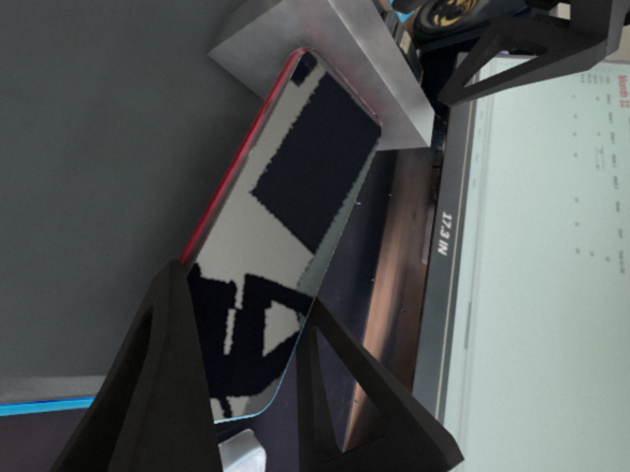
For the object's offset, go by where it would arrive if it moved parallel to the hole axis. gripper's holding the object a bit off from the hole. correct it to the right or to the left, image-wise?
to the left
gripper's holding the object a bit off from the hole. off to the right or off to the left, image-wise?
to the right
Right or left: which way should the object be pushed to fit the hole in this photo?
It should be pushed to the left.
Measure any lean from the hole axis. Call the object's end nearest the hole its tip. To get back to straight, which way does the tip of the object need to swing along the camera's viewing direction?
Away from the camera
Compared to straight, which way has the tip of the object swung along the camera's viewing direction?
Toward the camera
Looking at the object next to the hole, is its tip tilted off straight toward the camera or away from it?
Its tip is tilted off toward the camera.
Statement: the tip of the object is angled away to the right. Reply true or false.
true
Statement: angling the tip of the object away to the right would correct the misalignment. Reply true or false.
false
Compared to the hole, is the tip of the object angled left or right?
Right.
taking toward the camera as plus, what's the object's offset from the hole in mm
+2.0 mm
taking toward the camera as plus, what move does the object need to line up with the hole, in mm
-2.0 mm
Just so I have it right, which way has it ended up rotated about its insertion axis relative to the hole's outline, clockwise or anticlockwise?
Anticlockwise
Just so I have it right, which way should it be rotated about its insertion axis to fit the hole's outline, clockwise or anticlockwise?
Clockwise
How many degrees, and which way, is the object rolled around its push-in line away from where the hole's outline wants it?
2° counterclockwise.
